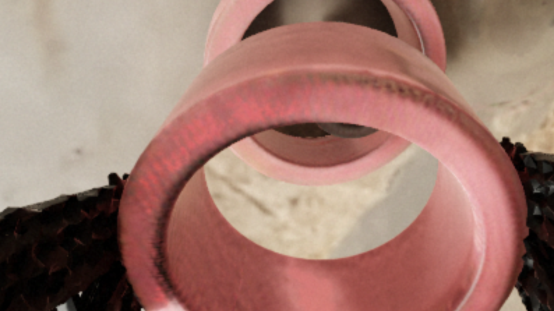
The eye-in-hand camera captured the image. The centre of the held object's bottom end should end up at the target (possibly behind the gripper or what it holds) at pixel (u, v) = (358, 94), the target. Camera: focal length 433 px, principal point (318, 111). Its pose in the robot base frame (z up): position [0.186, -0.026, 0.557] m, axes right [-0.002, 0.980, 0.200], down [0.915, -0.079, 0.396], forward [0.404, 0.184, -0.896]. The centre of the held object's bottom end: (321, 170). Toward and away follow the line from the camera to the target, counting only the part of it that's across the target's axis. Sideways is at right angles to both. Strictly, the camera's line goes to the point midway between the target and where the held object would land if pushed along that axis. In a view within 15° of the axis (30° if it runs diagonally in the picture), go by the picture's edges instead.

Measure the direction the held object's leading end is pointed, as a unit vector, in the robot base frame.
[-0.03, 0.19, -0.98]
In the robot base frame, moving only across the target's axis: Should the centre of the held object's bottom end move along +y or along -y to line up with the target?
+y
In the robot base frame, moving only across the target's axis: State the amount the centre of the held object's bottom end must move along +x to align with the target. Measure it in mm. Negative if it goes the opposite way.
-9.5
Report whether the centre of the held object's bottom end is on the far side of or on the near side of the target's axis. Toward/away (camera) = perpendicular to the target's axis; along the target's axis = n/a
Far side
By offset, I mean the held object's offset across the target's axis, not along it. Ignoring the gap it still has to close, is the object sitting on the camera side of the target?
No
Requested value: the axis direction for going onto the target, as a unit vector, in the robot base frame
[0.00, 0.00, -1.00]
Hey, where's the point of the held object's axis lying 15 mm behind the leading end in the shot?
(322, 211)
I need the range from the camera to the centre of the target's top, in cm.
11.9 cm
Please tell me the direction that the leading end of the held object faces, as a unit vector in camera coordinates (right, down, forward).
[-0.01, -0.43, 0.90]
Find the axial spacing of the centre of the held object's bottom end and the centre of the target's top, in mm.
21.5
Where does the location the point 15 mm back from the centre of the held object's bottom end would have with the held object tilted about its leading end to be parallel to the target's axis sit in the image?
(336, 208)
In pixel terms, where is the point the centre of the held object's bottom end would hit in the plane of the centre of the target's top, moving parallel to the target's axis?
(305, 129)
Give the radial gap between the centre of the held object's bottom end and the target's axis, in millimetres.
17.6
